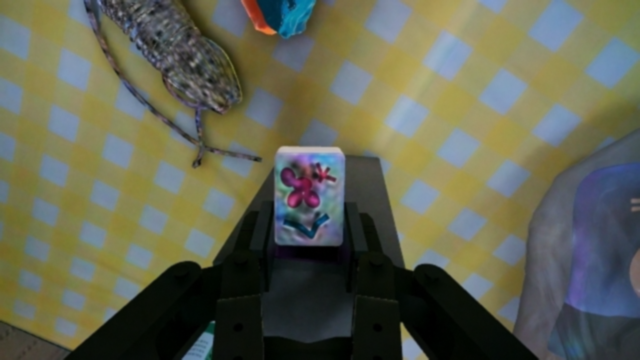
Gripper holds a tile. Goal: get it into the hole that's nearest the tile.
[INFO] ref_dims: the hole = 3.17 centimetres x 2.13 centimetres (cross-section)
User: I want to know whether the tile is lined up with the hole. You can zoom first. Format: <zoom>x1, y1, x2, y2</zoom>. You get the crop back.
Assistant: <zoom>220, 110, 410, 300</zoom>
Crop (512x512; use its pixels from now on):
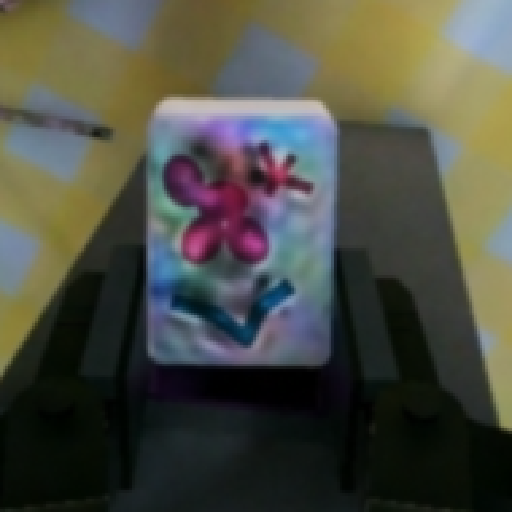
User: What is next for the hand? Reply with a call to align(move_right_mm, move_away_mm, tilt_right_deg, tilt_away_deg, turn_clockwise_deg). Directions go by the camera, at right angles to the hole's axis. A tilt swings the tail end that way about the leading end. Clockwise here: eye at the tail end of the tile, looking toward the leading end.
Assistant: align(-0.6, 0.2, 1, -10, 7)
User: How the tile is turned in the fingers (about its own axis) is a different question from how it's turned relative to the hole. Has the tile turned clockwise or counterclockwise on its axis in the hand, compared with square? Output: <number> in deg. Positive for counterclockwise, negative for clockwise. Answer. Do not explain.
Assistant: 0
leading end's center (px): (238, 344)
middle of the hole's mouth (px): (234, 364)
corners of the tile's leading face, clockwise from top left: (158, 320), (318, 323), (329, 370), (147, 367)
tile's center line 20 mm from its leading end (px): (242, 236)
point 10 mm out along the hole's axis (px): (236, 317)
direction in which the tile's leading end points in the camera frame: [-0.04, 0.97, 0.24]
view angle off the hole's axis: 55°
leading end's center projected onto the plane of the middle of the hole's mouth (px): (237, 365)
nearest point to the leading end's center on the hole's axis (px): (235, 343)
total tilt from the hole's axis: 10°
